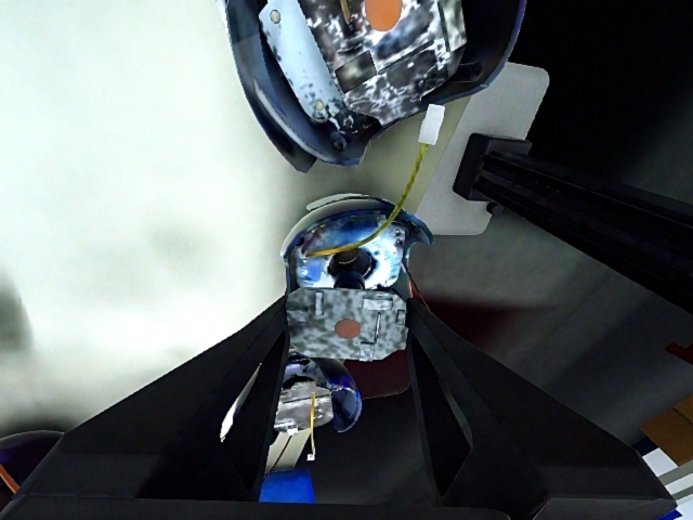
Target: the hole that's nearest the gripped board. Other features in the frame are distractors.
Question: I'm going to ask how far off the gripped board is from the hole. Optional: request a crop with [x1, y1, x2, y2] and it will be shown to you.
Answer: [260, 210, 420, 370]
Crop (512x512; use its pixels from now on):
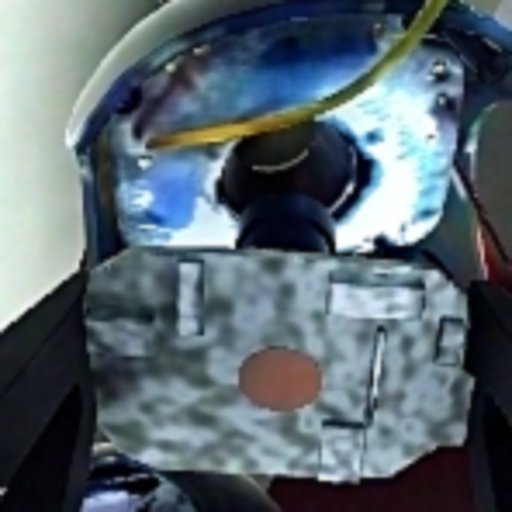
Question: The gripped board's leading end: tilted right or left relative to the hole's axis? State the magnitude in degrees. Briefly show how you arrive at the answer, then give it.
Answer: Leading end at (286, 231)
30 mm back along its center line: (280, 361)
If it were straight, that would be at (330, 369)
The difference has a component of 44.0 px left
At about 7.47 px/mm, that's 44.0 / 7.47 = 5.9 mm
Its back end leans asin(5.9 / 30) = 11° that way, so its leading end points right
Final answer: 11° right
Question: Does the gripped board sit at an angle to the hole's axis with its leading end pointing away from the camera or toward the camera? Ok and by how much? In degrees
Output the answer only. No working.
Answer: 7° away
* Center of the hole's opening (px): (289, 177)
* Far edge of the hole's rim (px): (305, 227)
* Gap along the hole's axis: 10.7 mm
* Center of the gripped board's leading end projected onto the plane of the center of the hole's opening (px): (274, 193)
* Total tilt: 13°
